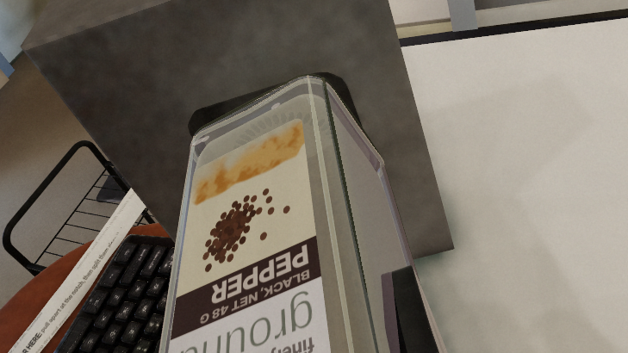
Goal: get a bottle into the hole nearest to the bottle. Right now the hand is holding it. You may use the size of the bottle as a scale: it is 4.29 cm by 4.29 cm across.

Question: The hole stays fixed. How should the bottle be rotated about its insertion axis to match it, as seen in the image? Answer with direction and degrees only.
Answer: clockwise 12 degrees

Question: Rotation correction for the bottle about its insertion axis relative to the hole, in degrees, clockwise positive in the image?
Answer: +12

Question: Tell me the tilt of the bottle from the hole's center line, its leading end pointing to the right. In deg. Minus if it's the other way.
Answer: 0

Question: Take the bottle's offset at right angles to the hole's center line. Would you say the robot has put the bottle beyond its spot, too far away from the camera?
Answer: No

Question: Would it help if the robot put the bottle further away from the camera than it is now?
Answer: Yes

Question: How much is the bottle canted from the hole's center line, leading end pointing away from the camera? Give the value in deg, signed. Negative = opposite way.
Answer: 3

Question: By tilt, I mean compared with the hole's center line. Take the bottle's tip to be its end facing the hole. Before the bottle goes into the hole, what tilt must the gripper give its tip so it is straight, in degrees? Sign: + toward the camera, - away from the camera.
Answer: +3°
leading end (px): (288, 148)
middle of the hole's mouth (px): (285, 147)
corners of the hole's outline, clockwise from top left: (178, 115), (340, 64), (380, 176), (241, 215)
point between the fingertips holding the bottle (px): (305, 336)
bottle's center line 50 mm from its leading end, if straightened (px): (305, 330)
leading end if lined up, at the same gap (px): (287, 166)
